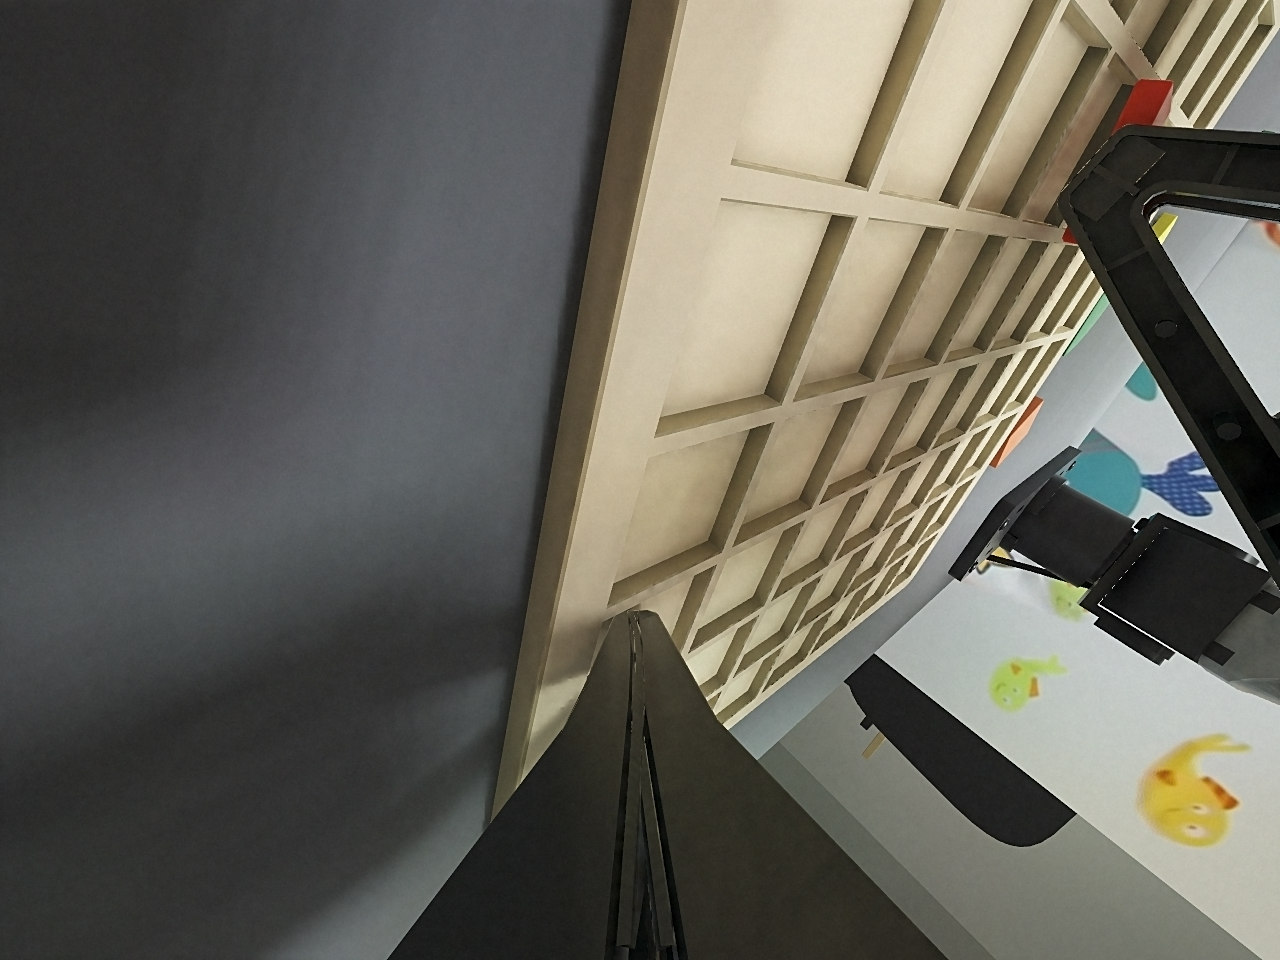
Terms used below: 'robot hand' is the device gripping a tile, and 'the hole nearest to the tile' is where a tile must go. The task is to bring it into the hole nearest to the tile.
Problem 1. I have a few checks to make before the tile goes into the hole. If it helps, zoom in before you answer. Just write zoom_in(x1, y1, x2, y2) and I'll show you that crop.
zoom_in(840, 0, 1240, 400)
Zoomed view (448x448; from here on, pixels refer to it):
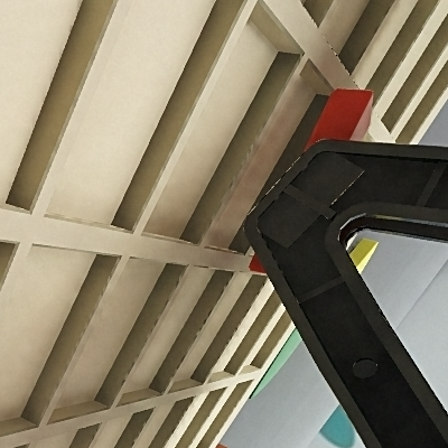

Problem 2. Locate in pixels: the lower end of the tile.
(292, 192)

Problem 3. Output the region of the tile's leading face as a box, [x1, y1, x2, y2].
[246, 86, 336, 273]

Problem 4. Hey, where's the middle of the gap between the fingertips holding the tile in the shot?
(304, 193)

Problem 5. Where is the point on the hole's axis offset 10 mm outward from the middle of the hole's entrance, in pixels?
(336, 184)

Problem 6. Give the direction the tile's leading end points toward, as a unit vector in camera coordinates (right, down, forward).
[-0.75, -0.42, 0.51]

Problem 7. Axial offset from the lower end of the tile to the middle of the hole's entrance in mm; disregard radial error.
5 mm

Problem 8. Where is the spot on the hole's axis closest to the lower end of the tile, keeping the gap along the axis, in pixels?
(304, 177)

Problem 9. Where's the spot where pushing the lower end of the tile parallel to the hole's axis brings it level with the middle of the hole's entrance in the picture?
(260, 185)

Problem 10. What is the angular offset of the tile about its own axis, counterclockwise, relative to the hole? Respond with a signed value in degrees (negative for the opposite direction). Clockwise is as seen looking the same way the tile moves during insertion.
-1

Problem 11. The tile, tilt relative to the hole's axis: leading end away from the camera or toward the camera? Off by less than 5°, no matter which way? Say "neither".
toward

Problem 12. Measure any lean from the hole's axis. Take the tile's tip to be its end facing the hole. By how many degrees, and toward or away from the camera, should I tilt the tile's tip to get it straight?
7 degrees, away from the camera.

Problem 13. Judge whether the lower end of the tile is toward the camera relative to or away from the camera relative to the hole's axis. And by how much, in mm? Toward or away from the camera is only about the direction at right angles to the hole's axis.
toward, 2 mm

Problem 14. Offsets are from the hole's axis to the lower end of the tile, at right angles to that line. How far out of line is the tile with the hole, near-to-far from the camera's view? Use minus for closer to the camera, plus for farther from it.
-2 mm

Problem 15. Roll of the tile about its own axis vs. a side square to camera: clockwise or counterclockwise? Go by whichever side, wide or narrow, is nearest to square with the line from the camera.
clockwise

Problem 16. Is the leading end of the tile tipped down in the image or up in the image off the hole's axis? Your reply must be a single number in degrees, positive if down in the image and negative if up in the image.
+5

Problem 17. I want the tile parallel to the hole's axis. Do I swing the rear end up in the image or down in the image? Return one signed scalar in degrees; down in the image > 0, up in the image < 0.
+5
